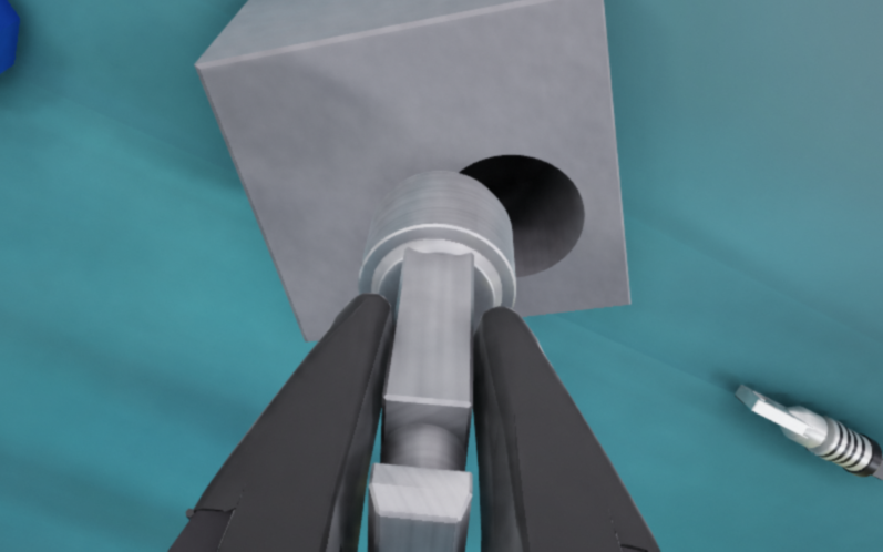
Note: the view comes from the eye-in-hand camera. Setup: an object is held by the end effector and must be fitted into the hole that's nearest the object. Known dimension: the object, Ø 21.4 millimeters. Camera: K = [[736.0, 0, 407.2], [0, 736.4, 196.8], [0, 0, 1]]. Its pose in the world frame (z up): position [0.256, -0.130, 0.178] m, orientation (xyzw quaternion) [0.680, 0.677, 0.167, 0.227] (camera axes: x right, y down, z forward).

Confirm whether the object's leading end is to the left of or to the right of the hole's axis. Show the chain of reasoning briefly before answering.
Leading end at (441, 225), hole at (509, 219)
Gap along the axis ≈ 18.5 mm
Pushed straight in, it lands at (445, 165)
Its miss has a component of 63.0 px left
Scale that way ≈ 5.62 px/mm
Offset = 63.0 / 5.62 = 11.2 mm
Final answer: Left

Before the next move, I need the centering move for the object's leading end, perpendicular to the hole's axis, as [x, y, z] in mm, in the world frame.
[11.1, 11.5, 0.0]

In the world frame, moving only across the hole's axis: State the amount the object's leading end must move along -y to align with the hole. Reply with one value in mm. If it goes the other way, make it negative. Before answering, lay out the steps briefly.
Move right ≈ 11.2 mm, along [-0.02, 1.00, 0.00]
Move to the far side ≈ 11.3 mm, along [1.00, 0.02, 0.00]
y: 11.2 × 1.0 + 11.3 × 0.02 = 11.4 mm
Final answer: -11.4

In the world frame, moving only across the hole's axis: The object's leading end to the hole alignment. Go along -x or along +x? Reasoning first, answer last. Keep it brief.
Move right ≈ 11.2 mm, along [-0.02, 1.00, 0.00]
Move to the far side ≈ 11.3 mm, along [1.00, 0.02, 0.00]
x: 11.2 × -0.02 + 11.3 × 1.0 = 11.1 mm
Final answer: +x

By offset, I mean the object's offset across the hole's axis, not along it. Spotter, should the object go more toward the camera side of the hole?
No

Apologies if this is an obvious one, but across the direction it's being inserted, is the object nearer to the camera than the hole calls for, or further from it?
nearer

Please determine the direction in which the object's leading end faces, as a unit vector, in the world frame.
[0.04, 0.00, -1.00]

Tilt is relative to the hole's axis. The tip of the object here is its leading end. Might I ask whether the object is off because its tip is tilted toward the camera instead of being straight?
No

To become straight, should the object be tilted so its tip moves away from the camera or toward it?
It should be tilted so its tip moves toward the camera.

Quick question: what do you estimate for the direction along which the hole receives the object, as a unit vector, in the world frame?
[0.00, 0.00, -1.00]

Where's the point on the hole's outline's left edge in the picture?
(435, 219)

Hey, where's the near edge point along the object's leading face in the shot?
(439, 167)

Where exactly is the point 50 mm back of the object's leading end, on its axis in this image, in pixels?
(419, 506)

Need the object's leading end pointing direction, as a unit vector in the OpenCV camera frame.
[0.08, -0.50, 0.86]

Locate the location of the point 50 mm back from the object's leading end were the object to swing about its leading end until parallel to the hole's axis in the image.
(420, 518)
